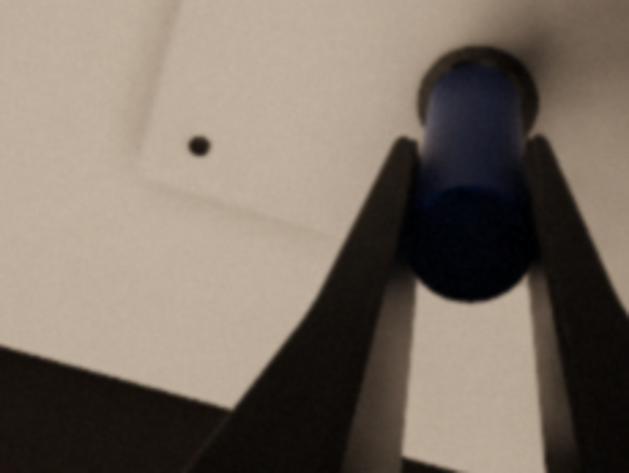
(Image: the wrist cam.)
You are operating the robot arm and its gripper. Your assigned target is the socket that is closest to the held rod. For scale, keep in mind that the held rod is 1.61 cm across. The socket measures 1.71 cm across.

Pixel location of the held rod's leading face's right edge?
(519, 106)
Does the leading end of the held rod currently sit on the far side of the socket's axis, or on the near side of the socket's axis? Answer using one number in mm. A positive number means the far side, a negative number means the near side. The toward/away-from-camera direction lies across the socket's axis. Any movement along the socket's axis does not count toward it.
0
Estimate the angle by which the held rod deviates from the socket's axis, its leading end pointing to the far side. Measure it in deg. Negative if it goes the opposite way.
-1
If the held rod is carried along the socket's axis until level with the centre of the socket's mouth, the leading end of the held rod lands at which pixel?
(474, 103)
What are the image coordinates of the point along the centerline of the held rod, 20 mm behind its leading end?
(473, 151)
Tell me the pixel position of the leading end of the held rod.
(474, 106)
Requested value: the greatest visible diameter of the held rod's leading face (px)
90
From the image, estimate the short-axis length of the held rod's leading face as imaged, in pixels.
85
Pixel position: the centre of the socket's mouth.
(478, 104)
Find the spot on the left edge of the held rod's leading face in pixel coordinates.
(429, 106)
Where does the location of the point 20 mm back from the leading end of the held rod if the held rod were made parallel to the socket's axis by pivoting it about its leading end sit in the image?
(474, 149)
